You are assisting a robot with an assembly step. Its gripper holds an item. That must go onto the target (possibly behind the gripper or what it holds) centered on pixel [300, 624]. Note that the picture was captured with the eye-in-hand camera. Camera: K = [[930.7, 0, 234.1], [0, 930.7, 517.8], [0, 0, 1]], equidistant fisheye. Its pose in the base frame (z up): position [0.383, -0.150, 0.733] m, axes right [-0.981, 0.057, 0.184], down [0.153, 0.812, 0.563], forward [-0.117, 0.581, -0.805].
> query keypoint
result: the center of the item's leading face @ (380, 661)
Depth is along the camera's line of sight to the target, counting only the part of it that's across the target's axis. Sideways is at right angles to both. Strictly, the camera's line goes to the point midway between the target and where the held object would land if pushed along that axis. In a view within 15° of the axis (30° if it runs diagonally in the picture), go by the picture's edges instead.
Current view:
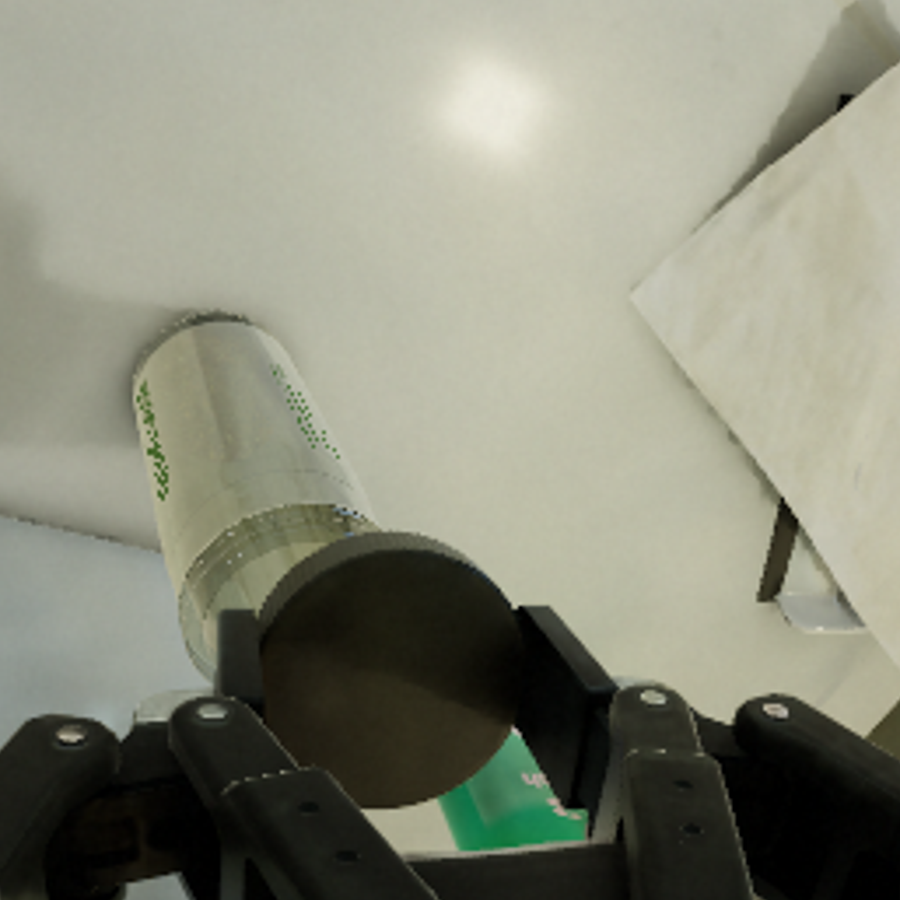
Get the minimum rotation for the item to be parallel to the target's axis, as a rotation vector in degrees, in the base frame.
[-22, -6, 0]

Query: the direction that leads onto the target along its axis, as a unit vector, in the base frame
[0.00, 0.00, -1.00]

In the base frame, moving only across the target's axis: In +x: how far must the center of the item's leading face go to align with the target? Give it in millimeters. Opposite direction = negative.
+12

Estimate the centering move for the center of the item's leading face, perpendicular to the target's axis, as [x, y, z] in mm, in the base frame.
[12.5, -1.3, 0.0]

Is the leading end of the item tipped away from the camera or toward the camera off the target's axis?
Away

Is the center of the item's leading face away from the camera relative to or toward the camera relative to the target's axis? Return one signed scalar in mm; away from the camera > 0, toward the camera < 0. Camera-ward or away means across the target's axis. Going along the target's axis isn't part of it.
+5

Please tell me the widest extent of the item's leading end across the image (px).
270 px

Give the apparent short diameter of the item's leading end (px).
243 px

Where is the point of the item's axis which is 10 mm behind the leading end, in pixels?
(391, 682)

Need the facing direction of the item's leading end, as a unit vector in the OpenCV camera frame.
[-0.04, -0.22, 0.97]

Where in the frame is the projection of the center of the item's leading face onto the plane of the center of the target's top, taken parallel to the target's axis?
(361, 618)

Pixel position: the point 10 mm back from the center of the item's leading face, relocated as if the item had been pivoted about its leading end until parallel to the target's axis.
(397, 698)
